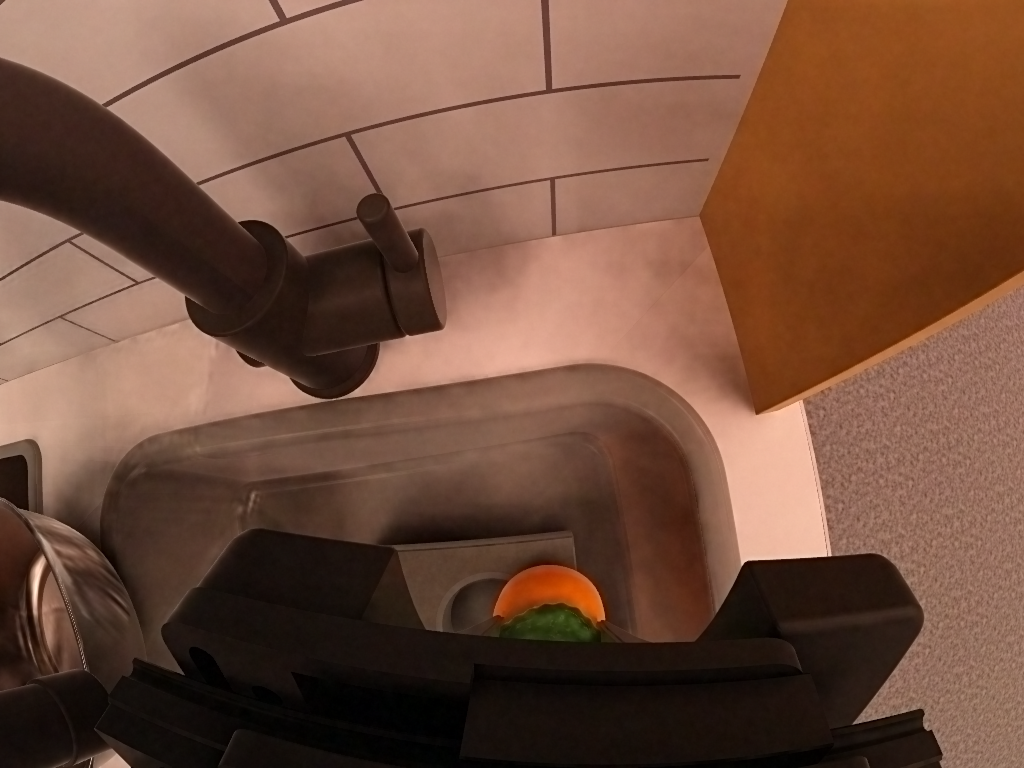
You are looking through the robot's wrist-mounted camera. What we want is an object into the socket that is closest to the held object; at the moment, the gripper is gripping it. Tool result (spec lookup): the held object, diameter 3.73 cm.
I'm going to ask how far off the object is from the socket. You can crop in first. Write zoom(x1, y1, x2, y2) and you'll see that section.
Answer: zoom(400, 438, 730, 768)
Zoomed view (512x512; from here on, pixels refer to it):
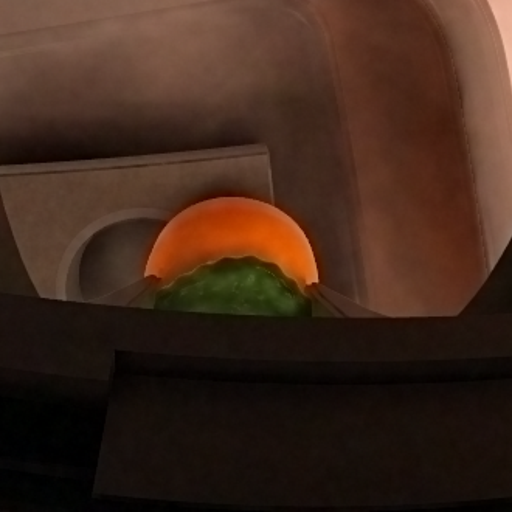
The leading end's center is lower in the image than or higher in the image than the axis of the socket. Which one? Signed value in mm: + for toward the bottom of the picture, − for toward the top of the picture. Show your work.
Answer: Leading end at x=232, y=272, socket at x=144, y=294
Gap along the axis ≈ 7.0 mm
Pushed straight in, it lands at x=232, y=266
Its miss has a component of 30.0 px toward the top of the picture
Scale that way ≈ 4.03 px/mm
Offset = 30.0 / 4.03 = 7.4 mm
Answer: -7.4
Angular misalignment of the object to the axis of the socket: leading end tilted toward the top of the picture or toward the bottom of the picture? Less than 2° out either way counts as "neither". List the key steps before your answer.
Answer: Leading end at x=232, y=272
20 mm back along its center line: x=229, y=302
If it were straight, that would be at x=230, y=292
The difference has a component of 9.8 px toward the bottom of the picture
At about 4.66 px/mm, that's 9.8 / 4.66 = 2.1 mm
Its tail end leans asin(2.1 / 20) = 6° that way, so its leading end points toward the top of the picture
Answer: up
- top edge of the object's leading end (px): x=232, y=194
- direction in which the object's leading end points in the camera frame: [0.09, 0.12, 0.99]
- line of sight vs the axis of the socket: 15°
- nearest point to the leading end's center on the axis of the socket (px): x=140, y=301
